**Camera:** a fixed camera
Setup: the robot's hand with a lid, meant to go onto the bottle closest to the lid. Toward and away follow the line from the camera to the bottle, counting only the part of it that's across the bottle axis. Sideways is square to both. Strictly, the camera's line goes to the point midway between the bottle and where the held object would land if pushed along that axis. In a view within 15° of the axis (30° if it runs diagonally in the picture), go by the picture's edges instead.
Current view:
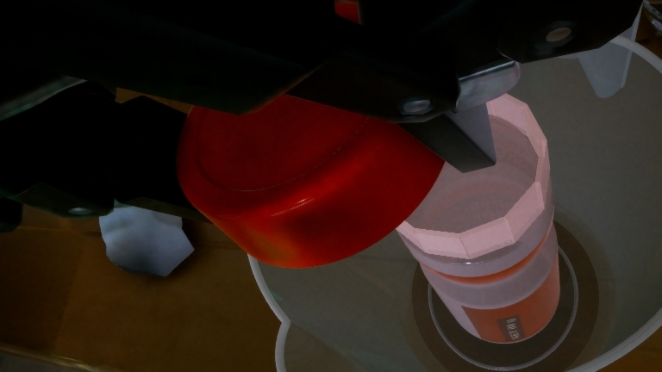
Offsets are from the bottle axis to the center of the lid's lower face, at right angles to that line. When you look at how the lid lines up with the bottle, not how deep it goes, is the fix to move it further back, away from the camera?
Yes
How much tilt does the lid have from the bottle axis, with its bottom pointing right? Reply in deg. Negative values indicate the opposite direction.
+3
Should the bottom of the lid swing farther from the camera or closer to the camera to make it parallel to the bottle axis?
Farther
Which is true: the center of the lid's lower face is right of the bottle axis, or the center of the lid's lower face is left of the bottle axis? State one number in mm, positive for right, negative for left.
-25.7
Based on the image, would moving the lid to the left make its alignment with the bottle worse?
Yes
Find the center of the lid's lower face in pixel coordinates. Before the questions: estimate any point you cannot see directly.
(330, 156)
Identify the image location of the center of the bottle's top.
(452, 155)
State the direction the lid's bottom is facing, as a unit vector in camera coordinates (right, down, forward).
[0.47, 0.55, 0.69]
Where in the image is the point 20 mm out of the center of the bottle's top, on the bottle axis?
(436, 115)
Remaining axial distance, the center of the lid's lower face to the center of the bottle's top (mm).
36.7 mm
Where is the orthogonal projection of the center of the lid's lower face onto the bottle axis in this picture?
(420, 74)
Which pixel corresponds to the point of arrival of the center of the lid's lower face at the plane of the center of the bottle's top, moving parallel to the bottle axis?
(380, 221)
